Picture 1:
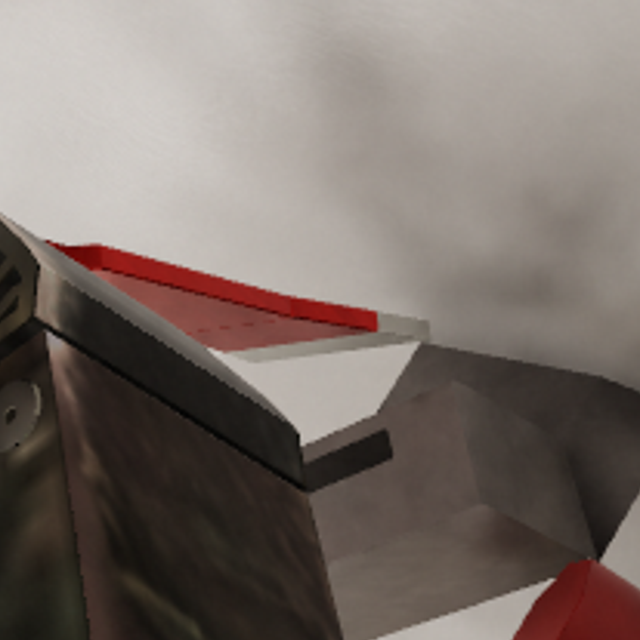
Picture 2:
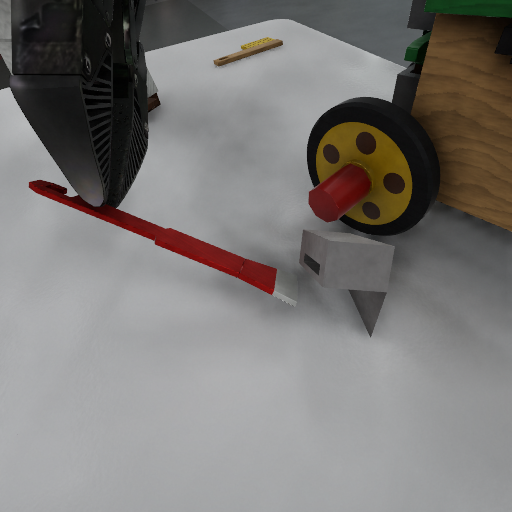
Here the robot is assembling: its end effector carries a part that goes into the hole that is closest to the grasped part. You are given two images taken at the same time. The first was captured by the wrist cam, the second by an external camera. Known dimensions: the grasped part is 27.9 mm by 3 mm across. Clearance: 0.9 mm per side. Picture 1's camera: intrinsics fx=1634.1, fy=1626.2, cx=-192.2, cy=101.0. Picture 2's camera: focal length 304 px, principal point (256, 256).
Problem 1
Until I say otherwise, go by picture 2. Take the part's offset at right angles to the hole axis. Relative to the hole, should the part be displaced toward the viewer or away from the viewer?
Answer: Toward the viewer
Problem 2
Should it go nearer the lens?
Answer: Yes
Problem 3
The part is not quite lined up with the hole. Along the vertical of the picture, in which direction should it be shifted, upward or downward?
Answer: Upward
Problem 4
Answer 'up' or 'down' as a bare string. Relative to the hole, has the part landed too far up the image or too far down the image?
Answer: down
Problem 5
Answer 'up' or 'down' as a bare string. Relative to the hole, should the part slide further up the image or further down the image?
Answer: up
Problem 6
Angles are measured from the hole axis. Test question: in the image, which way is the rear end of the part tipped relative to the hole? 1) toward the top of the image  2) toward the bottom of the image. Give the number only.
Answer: 1
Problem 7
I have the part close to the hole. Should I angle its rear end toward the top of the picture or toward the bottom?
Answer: Bottom
